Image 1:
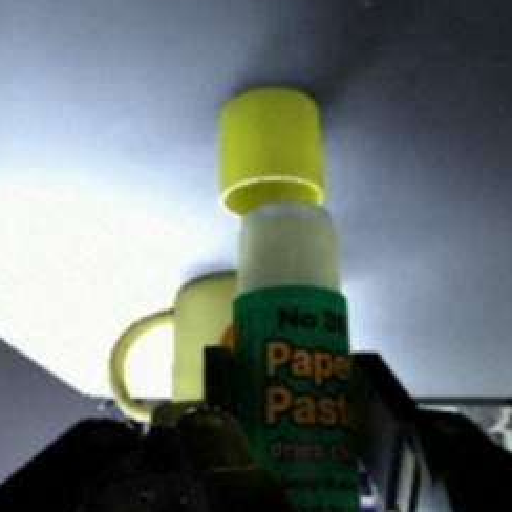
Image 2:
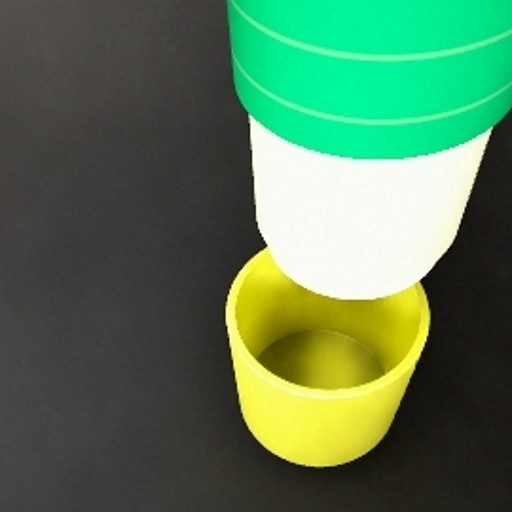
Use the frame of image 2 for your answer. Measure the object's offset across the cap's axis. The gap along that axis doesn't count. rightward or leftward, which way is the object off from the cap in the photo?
rightward

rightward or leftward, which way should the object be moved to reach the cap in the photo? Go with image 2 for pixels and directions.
leftward

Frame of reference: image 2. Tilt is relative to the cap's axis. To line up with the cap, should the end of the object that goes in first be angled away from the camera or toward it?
away

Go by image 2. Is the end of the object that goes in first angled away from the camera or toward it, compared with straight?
toward

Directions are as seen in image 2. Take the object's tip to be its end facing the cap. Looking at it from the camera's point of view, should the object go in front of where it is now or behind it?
front

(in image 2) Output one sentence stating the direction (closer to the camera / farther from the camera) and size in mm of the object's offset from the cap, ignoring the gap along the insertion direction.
The object is 7.1 mm farther from the camera.
